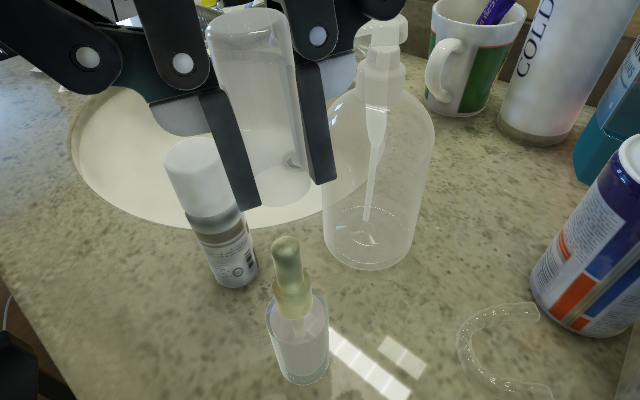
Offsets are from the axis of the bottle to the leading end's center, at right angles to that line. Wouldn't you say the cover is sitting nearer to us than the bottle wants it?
No

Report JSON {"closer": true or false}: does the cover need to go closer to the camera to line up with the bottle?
{"closer": true}

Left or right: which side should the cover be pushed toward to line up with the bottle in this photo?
left

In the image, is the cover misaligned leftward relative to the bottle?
No

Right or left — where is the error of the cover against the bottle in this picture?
Right

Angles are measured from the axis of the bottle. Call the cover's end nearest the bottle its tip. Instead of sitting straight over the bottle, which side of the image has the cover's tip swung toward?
Right

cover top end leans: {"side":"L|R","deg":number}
{"side":"L","deg":2.3}
